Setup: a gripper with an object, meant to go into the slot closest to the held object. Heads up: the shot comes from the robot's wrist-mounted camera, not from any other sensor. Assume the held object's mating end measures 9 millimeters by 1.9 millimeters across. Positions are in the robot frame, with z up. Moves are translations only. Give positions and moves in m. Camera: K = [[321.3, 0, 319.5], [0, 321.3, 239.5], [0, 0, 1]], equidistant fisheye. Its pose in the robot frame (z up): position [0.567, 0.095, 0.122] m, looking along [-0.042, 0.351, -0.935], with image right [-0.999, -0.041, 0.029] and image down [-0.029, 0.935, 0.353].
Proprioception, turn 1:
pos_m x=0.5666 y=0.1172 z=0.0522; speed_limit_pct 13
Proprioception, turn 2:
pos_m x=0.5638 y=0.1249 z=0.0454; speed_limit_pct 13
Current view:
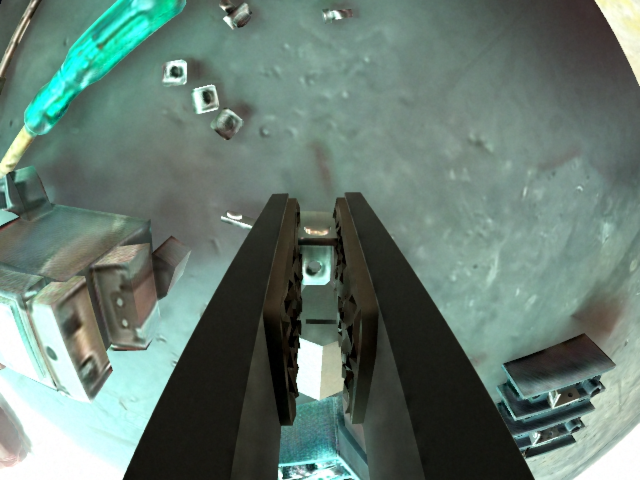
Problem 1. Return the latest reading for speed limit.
13%
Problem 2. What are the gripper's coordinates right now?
x=0.5638 y=0.1249 z=0.0454
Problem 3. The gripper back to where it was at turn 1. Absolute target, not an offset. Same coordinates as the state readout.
x=0.5666 y=0.1172 z=0.0522
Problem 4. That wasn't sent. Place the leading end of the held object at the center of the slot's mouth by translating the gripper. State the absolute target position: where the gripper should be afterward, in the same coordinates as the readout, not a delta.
x=0.5611 y=0.1389 z=0.0451
